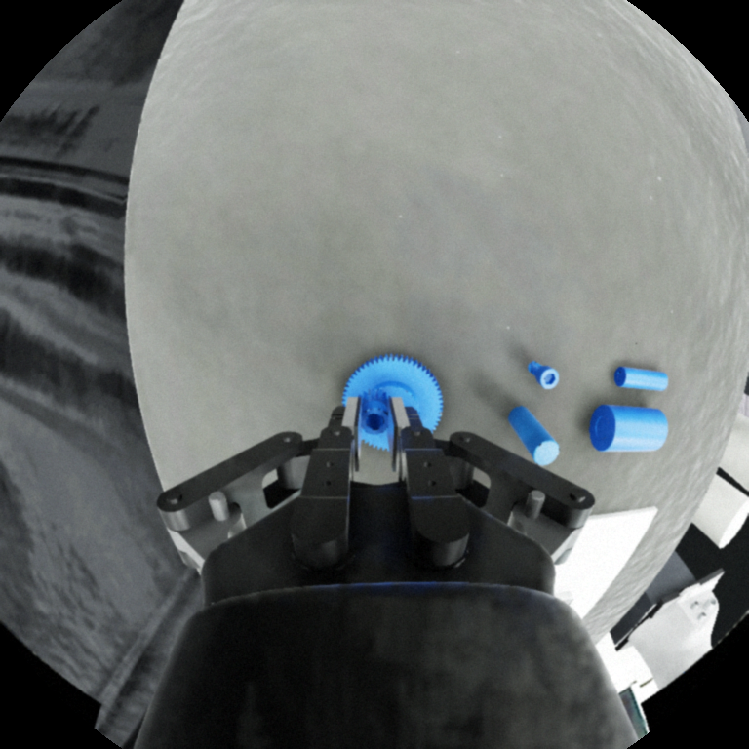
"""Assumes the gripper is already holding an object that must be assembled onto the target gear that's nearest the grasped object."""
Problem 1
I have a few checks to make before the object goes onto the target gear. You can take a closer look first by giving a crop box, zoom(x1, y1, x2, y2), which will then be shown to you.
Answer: zoom(290, 340, 450, 500)
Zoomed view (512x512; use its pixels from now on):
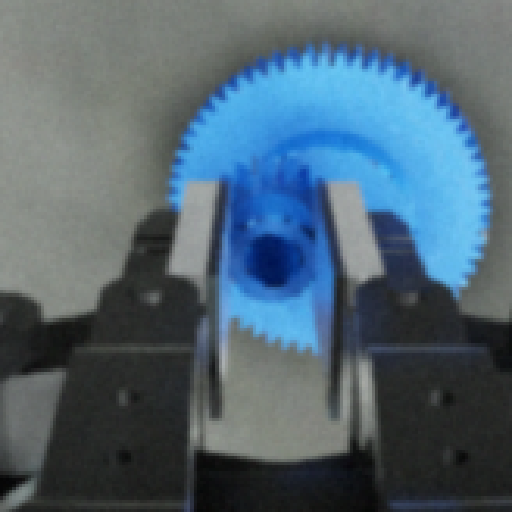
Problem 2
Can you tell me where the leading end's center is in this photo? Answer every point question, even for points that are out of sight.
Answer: (269, 211)
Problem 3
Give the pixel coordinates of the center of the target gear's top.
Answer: (325, 234)
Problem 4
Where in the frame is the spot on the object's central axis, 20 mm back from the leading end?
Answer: (272, 260)
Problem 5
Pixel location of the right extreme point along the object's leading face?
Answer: (330, 220)
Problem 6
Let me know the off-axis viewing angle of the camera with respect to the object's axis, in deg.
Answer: 22.8 degrees
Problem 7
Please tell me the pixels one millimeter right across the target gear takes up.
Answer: 5.6
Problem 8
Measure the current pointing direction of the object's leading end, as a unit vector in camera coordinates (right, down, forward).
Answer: [-0.03, -0.29, 0.96]
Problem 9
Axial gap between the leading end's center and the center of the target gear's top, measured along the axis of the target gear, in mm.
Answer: 2.6 mm
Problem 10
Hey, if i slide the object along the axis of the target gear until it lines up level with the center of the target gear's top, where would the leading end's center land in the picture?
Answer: (271, 205)
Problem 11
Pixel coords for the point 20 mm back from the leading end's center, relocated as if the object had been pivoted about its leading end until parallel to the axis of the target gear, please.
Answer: (256, 258)
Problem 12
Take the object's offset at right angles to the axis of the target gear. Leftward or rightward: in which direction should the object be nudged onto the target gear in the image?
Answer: Rightward
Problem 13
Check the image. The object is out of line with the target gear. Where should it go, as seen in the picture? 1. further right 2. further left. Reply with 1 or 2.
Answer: 1
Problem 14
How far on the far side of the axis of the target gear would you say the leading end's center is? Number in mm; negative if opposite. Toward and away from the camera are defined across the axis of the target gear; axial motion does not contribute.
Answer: -3.5
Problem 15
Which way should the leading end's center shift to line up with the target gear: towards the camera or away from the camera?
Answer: away
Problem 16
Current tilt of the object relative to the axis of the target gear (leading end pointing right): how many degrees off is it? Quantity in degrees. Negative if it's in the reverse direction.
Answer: -7.3
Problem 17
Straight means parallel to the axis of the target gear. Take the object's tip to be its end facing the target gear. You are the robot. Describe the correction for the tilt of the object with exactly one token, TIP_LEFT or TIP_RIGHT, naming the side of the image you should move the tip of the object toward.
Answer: TIP_RIGHT
